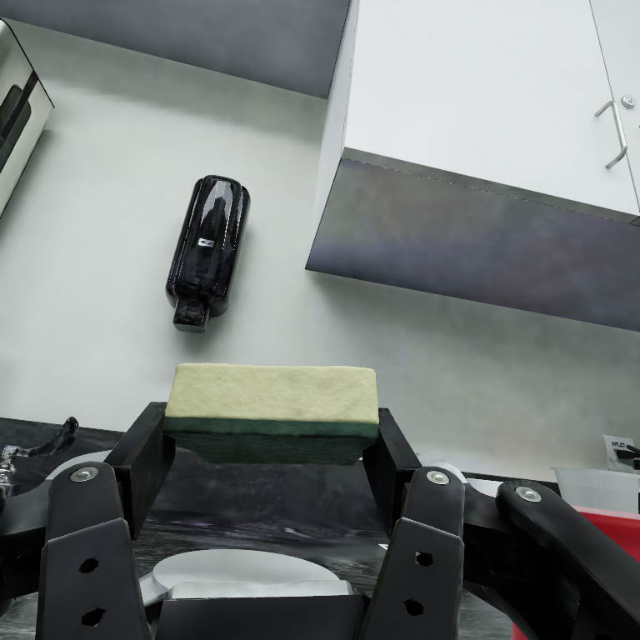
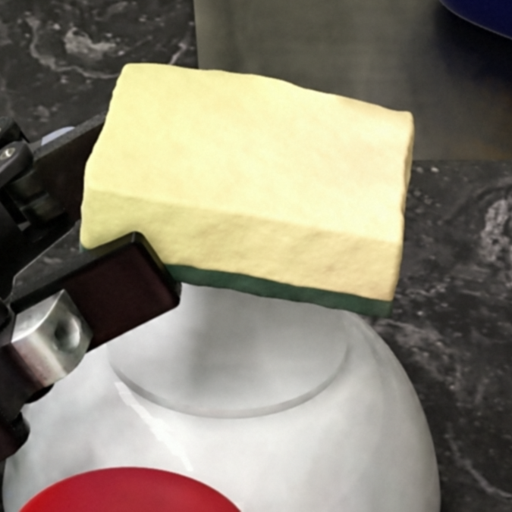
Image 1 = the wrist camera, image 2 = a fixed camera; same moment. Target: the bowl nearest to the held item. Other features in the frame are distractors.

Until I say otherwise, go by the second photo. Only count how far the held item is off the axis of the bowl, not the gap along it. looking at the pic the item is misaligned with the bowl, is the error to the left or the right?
to the right
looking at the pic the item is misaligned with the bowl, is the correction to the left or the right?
to the left
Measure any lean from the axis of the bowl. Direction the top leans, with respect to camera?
Away from the camera.
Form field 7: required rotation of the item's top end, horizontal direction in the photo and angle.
Left, 7°
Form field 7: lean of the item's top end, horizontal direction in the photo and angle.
Right, 7°
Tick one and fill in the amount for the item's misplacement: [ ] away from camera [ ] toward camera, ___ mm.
Toward camera, 2.6 mm
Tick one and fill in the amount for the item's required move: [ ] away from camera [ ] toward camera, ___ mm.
Away from camera, 2.6 mm
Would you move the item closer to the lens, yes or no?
No
